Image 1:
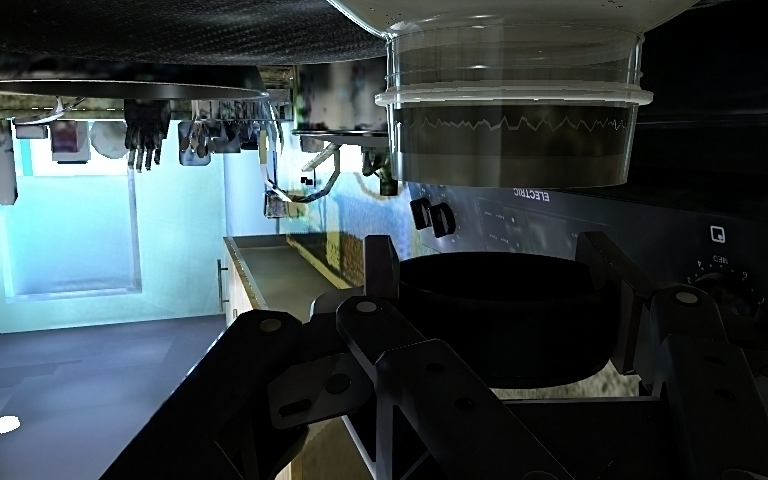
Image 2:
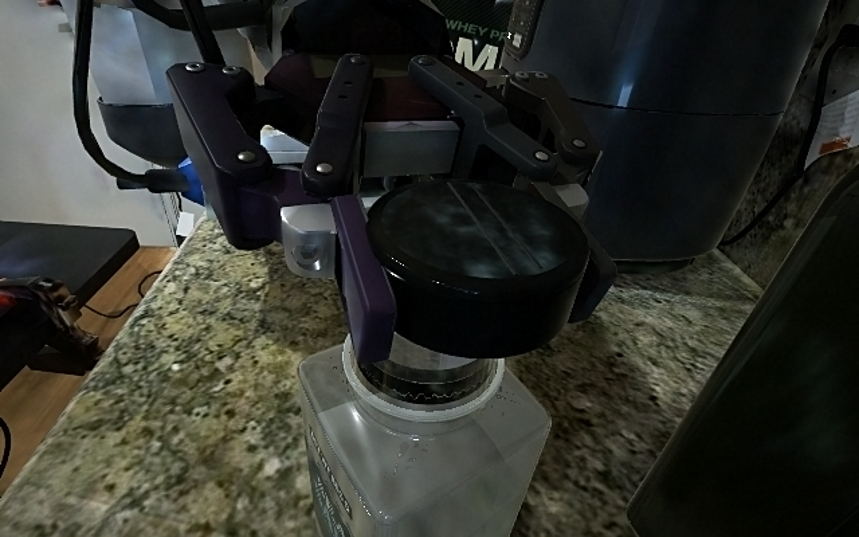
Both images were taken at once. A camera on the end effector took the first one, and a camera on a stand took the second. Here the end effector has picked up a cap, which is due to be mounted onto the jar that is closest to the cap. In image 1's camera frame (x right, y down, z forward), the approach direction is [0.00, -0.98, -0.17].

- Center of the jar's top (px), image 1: (505, 178)
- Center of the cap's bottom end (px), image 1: (497, 272)
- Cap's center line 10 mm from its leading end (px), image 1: (496, 311)
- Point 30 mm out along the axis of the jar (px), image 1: (500, 313)
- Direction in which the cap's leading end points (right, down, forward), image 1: [0.00, -0.98, -0.17]
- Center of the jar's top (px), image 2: (428, 316)
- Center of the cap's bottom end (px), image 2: (466, 285)
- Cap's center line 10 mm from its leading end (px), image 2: (471, 254)
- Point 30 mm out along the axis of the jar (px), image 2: (436, 237)
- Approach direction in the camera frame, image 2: [-0.08, 0.82, 0.57]
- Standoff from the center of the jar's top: 24.5 mm
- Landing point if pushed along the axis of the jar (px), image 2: (456, 350)
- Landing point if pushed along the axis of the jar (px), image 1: (500, 173)
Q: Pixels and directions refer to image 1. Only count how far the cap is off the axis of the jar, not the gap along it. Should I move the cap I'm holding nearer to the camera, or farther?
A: I should move it nearer.
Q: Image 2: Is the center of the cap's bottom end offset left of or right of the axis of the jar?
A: Right
